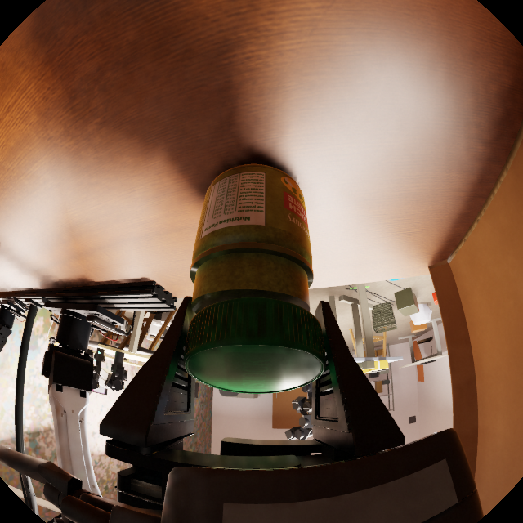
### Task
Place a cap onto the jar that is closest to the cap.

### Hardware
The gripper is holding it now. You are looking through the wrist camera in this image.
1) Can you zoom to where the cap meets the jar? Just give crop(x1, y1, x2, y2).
crop(130, 200, 370, 440)
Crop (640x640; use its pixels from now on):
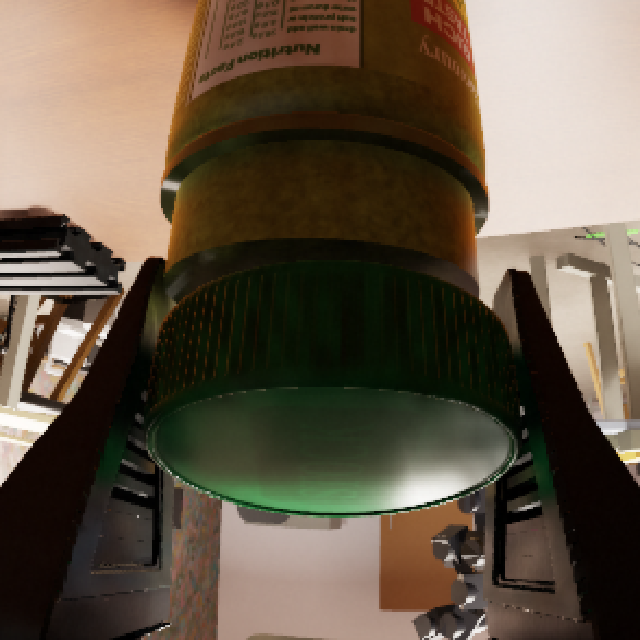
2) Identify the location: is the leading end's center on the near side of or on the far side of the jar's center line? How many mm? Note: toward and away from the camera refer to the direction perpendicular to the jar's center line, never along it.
far side, 5 mm
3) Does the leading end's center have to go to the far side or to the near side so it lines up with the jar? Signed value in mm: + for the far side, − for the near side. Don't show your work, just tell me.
-5
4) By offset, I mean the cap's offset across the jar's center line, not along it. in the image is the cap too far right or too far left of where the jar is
too far right
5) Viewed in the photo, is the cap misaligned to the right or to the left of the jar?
Right
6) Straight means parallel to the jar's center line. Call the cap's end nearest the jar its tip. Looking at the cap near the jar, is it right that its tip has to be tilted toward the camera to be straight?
Yes
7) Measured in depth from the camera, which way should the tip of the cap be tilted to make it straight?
Toward the camera
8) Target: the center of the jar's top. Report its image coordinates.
[321, 302]
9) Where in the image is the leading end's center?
[333, 370]
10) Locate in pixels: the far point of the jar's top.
[322, 341]
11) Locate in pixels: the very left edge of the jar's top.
[165, 294]
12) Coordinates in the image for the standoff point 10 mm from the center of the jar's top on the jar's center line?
[320, 354]
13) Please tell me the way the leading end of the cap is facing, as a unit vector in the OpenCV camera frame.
[0.00, -0.67, 0.75]
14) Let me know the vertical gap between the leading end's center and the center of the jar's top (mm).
12 mm
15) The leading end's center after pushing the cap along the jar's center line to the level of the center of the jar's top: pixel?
[335, 310]
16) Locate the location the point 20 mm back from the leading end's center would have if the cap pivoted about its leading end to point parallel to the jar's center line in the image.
[331, 474]
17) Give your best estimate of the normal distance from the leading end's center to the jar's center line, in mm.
5 mm
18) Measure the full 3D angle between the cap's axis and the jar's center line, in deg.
18 degrees
